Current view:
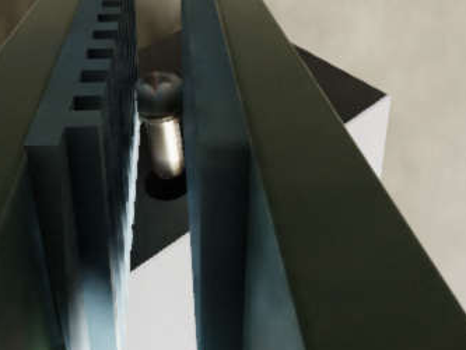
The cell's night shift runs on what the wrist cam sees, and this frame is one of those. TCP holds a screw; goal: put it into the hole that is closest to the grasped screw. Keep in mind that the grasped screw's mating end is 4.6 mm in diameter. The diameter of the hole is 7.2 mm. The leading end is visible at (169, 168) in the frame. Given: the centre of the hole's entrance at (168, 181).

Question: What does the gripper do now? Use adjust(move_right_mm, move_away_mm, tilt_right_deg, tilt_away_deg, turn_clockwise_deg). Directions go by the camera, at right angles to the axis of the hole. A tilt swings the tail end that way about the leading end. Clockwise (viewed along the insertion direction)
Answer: adjust(-0.5, -2.0, -1, -1, 0)
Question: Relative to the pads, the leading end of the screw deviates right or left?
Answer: Right
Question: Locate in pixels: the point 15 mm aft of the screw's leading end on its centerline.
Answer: (156, 88)
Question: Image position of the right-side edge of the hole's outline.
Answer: (192, 177)
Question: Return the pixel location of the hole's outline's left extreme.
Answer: (143, 186)
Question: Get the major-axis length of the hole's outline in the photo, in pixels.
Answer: 50 px
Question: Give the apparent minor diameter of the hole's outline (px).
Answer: 36 px
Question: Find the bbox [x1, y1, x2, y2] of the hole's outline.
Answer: [143, 164, 192, 201]
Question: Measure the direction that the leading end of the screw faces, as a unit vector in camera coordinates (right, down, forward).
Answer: [0.09, 0.80, 0.59]
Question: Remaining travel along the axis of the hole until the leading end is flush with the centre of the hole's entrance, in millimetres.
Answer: 0.6 mm
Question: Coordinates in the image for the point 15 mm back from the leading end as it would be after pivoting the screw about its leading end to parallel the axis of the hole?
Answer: (155, 89)
